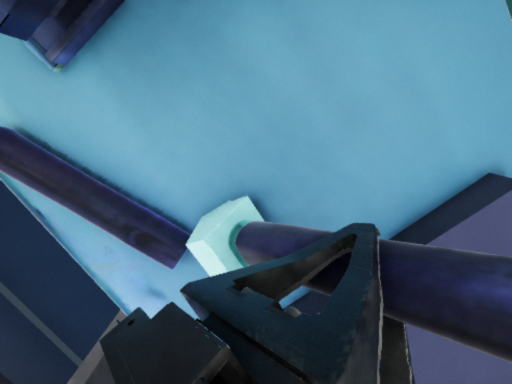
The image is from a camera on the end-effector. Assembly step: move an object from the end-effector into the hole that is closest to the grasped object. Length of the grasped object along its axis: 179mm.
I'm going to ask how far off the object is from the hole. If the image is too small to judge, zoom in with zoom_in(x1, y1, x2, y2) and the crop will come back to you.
zoom_in(180, 60, 440, 320)
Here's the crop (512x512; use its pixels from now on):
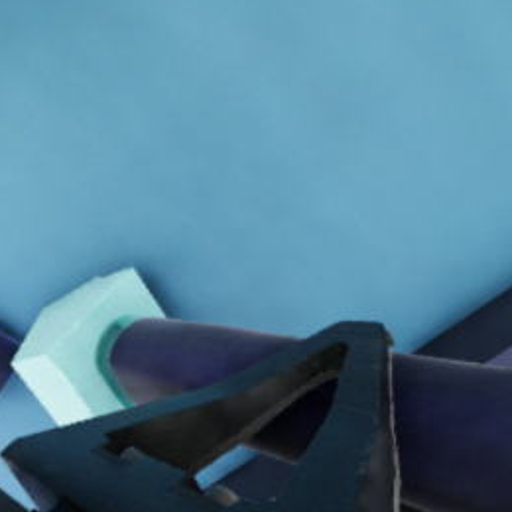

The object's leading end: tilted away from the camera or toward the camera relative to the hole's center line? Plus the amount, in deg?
Away, 9°

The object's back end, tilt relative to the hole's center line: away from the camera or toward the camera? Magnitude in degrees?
Toward, 9°

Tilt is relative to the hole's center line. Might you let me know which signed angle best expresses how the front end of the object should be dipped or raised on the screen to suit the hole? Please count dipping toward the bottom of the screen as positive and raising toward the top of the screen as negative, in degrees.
+15°

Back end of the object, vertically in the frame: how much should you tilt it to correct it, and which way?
15°, up
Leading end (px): (144, 361)
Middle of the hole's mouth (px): (134, 363)
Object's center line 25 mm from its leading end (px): (187, 371)
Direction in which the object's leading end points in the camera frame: [-0.59, 0.01, 0.81]
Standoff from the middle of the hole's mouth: 6 mm
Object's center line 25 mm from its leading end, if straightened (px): (193, 351)
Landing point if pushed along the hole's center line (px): (134, 363)
